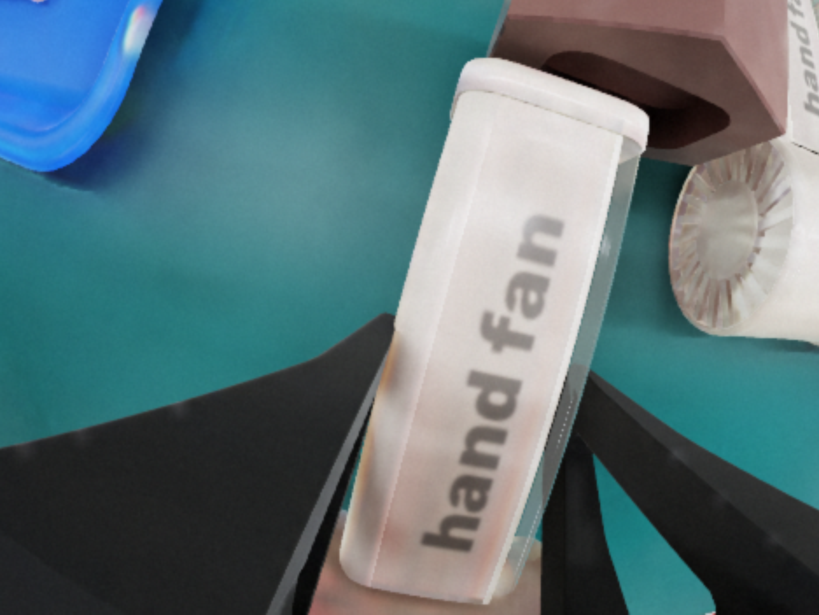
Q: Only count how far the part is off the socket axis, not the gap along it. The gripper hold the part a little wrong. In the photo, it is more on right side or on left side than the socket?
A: Left side
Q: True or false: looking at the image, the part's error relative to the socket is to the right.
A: False
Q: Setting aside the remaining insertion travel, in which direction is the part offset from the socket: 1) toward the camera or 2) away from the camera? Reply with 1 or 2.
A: 2
